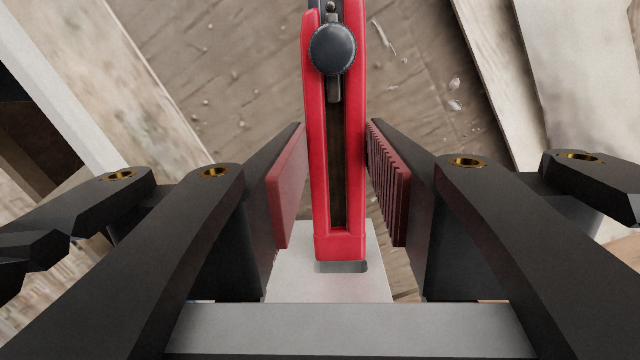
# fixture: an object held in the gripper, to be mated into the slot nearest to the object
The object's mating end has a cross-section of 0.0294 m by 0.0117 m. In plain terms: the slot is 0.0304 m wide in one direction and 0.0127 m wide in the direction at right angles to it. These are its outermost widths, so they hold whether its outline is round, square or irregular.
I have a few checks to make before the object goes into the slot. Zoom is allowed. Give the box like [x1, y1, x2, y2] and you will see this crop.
[210, 90, 460, 340]
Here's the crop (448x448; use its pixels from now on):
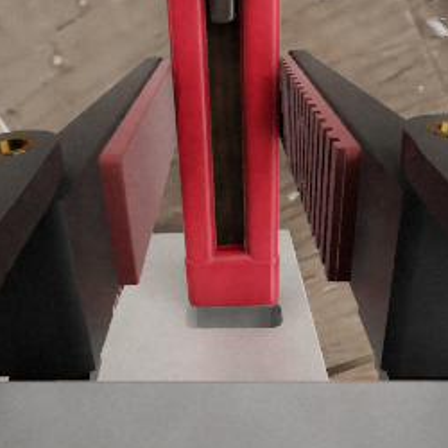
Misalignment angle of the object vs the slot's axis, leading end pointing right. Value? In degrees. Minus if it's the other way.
-1
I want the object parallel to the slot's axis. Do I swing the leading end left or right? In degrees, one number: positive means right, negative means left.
+1
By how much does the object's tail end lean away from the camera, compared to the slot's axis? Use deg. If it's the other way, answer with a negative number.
-1
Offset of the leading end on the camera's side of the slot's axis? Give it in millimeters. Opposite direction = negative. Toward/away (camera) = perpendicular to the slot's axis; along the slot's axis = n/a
-6.3
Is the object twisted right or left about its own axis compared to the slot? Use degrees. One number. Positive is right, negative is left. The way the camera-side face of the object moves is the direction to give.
+1
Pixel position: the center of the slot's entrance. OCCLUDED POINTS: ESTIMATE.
(233, 314)
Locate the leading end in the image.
(233, 299)
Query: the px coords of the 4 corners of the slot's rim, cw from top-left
(186, 302), (279, 301), (284, 327), (183, 329)
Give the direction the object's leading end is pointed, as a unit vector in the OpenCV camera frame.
[0.06, 0.94, 0.34]
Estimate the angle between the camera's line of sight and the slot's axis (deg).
52°
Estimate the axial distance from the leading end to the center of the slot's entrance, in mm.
1.0 mm
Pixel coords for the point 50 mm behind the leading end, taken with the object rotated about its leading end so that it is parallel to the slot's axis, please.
(225, 154)
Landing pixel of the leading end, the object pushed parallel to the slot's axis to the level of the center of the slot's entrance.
(233, 302)
